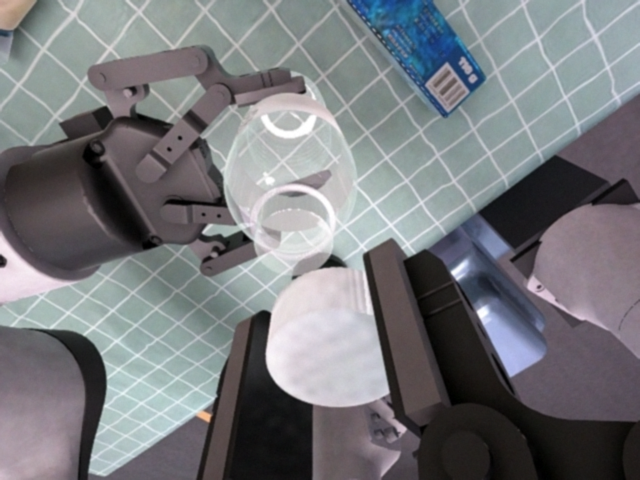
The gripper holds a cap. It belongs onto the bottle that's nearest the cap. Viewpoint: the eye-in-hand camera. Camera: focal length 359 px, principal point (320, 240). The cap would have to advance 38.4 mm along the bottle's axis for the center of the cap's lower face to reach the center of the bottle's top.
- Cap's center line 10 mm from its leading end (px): (337, 352)
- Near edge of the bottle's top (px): (289, 208)
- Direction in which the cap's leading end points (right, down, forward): [0.02, -0.55, 0.84]
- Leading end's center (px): (336, 317)
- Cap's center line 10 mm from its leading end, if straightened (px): (342, 351)
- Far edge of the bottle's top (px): (298, 275)
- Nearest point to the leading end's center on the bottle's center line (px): (296, 329)
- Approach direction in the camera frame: [-0.08, -0.52, 0.85]
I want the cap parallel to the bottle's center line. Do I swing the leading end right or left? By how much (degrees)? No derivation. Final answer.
Left, 5°
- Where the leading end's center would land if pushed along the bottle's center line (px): (323, 234)
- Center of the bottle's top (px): (294, 244)
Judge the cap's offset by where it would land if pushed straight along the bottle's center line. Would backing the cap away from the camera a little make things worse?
No
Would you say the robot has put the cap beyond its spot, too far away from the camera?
No
